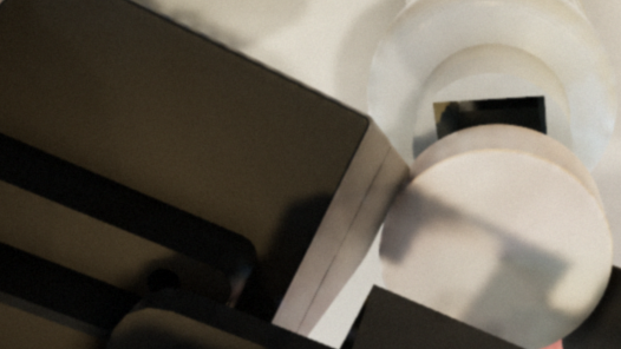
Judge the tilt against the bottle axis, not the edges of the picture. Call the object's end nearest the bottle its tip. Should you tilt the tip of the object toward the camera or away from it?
toward
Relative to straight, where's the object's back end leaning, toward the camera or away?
It's leaning toward the camera.
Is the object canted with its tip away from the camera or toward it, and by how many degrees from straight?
Tip away from the camera, 4°
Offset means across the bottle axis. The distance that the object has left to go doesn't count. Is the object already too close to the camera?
No
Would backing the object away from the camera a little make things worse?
Yes
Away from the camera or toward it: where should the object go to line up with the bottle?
Toward it
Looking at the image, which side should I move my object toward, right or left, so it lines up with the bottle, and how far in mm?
Left, 1.2 mm
